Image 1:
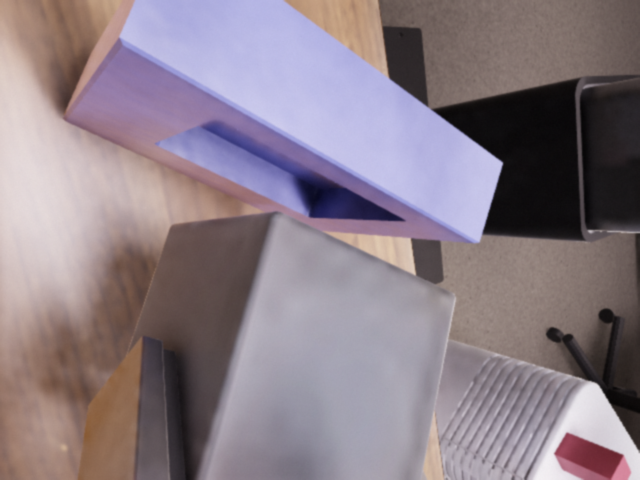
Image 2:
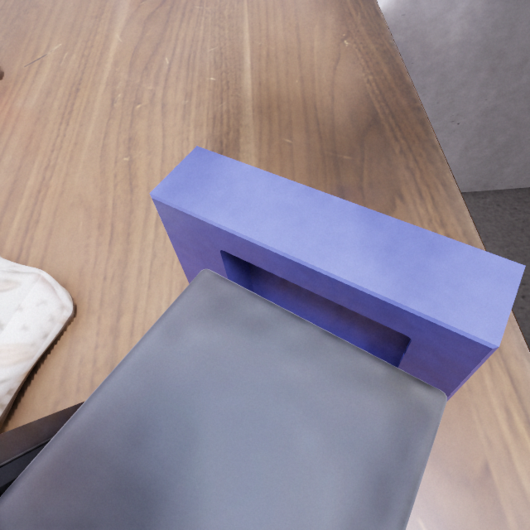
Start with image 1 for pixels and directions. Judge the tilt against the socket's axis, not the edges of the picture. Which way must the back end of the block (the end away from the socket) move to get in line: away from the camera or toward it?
Away from the camera
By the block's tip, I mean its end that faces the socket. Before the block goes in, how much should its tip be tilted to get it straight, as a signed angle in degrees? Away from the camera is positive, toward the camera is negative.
-5.3°
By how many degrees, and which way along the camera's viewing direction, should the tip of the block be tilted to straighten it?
5.3° toward the camera
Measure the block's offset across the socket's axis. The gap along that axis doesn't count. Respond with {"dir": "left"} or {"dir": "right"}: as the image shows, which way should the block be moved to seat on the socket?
{"dir": "left"}
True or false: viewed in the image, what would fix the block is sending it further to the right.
False
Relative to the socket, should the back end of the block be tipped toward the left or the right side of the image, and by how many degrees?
Toward the left side, 3.9 degrees
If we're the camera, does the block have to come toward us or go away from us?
away from us
